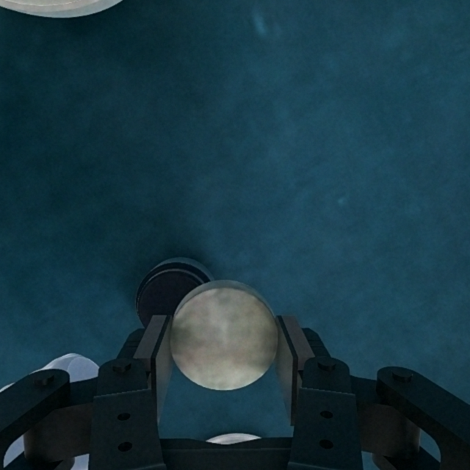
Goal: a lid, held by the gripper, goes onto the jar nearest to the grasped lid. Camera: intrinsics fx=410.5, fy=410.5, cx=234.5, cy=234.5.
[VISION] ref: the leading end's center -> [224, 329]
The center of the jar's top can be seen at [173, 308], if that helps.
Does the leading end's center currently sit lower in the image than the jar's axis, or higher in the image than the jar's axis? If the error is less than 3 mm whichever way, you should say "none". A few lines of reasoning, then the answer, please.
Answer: Leading end at [224, 329], jar at [173, 308]
Gap along the axis ≈ 34.6 mm
Pushed straight on, it lands at [223, 307]
Its miss has a component of 0.4 px up in the image
Scale that way ≈ 2.1 px/mm
Offset = 0.4 / 2.1 = 0.2 mm
So: none
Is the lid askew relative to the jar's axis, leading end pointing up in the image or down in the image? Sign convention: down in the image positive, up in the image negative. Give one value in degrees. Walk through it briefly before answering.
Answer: Leading end at [224, 329]
10 mm back along its center line: [224, 340]
If it were straight, that would be at [224, 337]
The difference has a component of 3.1 px down in the image
At about 2.7 px/mm, that's 3.1 / 2.7 = 1.1 mm
Its rear end leans asin(1.1 / 10) = 6° that way, so its leading end points up in the image
So: -6
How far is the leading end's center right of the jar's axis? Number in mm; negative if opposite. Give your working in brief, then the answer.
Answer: Leading end at [224, 329], jar at [173, 308]
Gap along the axis ≈ 34.6 mm
Pushed straight on, it lands at [223, 307]
Its miss has a component of 49.5 px right
Scale that way ≈ 2.14 px/mm
Offset = 49.5 / 2.14 = 23.1 mm
So: 23.1
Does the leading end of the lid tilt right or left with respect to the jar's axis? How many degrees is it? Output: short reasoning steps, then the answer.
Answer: Leading end at [224, 329]
10 mm back along its center line: [224, 340]
If it were straight, that would be at [224, 337]
The difference has a component of 0.3 px left
At about 2.76 px/mm, that's 0.3 / 2.76 = 0.1 mm
Its rear end leans asin(0.1 / 10) = 1° that way, so its leading end points right
So: Right, 1°
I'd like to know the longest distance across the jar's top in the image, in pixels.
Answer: 74 px
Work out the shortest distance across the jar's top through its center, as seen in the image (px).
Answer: 71 px
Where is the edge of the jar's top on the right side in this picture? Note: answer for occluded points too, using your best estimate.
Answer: [210, 307]
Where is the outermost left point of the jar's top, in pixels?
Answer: [136, 308]
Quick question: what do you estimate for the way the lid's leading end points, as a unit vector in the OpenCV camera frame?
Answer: [-0.03, -0.18, 0.98]
